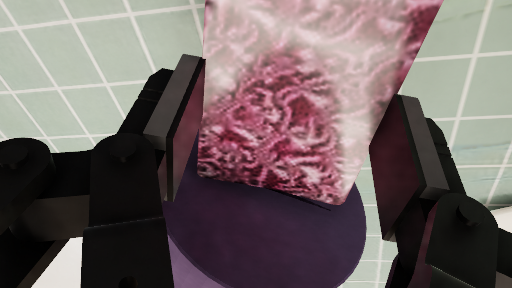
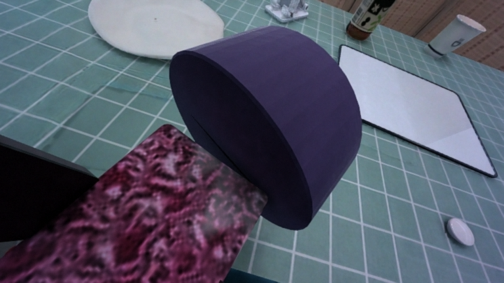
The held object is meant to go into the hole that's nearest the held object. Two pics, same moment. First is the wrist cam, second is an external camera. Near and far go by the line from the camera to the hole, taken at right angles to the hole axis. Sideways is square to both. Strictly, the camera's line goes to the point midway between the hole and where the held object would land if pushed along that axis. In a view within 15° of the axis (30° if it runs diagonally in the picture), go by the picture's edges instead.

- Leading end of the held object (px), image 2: (217, 158)
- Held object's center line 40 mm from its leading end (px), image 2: (136, 251)

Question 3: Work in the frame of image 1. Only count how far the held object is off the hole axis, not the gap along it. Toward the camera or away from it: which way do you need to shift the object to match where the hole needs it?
Away

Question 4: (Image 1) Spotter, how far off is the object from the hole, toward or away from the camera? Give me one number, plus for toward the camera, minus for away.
+6.2 mm
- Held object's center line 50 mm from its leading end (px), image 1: (298, 82)
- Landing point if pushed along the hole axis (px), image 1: (264, 198)

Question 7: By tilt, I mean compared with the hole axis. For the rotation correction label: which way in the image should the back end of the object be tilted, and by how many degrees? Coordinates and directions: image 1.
Right, 13°

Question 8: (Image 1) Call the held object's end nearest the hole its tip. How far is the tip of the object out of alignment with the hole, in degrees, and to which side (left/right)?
13 degrees, right
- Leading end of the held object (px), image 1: (269, 190)
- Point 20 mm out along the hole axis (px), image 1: (288, 156)
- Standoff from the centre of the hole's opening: 5.8 mm
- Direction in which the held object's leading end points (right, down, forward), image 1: [-0.14, 0.71, 0.69]
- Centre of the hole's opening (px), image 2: (225, 154)
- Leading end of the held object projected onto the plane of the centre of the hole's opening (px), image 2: (227, 150)
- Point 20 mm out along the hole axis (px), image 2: (189, 181)
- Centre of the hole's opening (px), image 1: (267, 186)
